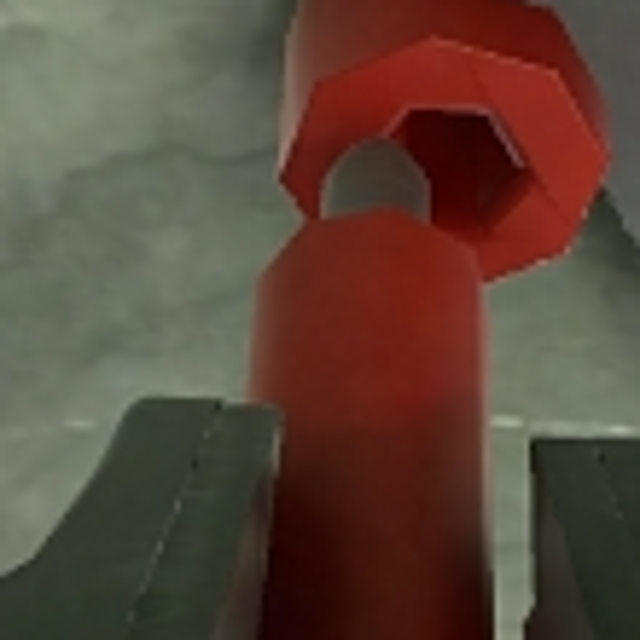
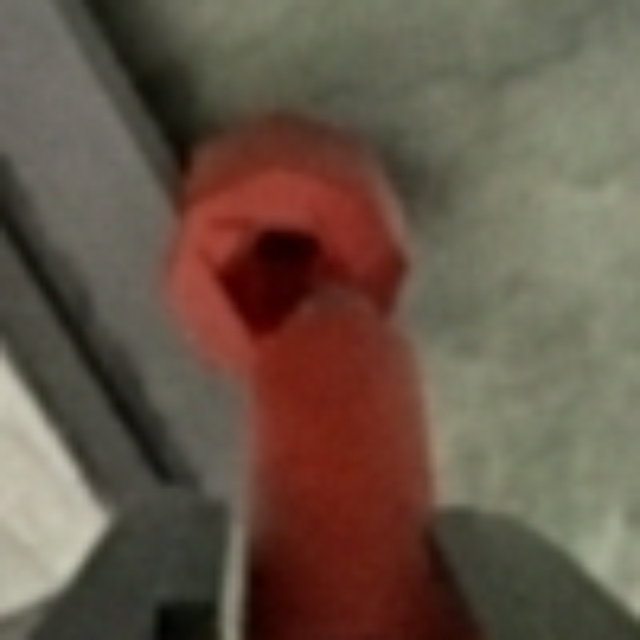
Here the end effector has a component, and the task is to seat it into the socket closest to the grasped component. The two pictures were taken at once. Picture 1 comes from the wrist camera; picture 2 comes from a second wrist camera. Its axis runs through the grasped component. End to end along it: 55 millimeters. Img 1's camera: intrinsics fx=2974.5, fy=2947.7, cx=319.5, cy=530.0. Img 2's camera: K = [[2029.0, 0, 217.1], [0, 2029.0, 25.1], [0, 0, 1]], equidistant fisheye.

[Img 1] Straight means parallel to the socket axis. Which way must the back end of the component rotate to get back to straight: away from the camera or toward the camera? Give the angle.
Away from the camera, 3°
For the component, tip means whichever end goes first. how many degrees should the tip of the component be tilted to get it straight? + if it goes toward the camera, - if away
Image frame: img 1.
+3°
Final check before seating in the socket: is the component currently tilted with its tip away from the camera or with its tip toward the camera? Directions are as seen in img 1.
It is tilted with its tip 3° away from the camera.
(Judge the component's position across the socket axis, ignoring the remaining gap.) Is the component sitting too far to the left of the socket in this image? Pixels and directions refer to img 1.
Yes
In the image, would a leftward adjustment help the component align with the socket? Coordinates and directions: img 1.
No
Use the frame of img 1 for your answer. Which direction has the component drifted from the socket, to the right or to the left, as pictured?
It has drifted to the left.
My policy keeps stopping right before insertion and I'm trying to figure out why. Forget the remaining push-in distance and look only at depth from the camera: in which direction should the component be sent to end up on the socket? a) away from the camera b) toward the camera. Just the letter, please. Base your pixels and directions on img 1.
a
